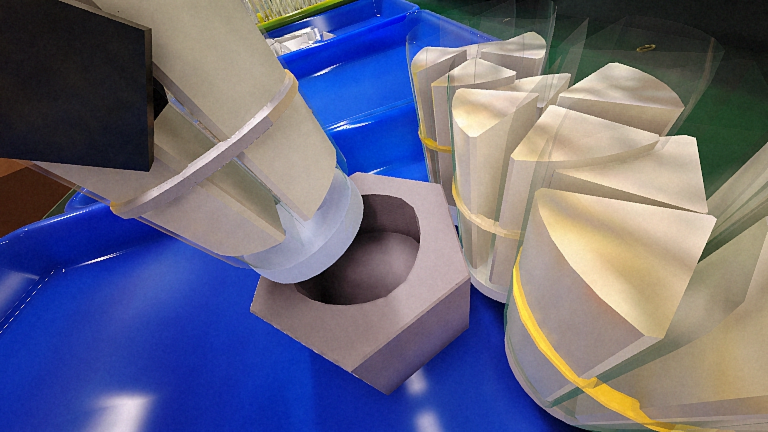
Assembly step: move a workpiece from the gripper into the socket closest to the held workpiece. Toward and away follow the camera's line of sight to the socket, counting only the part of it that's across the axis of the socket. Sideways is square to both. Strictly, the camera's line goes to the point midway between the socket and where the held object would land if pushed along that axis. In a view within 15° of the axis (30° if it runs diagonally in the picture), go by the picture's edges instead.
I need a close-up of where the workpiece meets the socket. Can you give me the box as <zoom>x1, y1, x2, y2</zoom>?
<zoom>100, 0, 530, 430</zoom>
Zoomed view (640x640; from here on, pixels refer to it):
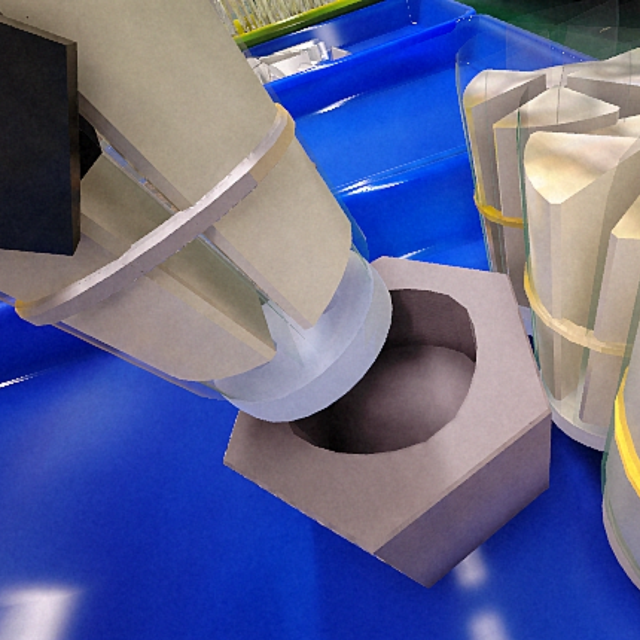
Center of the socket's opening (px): [378, 357]
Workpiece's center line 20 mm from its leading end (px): [243, 274]
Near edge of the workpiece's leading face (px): [346, 399]
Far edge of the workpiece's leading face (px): [292, 295]
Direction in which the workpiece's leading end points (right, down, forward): [0.38, 0.57, 0.72]
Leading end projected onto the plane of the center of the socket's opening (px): [330, 361]

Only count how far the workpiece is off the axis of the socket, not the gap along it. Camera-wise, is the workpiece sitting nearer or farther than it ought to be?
farther

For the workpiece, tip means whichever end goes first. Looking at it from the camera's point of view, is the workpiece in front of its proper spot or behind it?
behind

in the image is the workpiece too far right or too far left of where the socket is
too far left

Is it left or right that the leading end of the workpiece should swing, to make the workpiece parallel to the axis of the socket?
Left
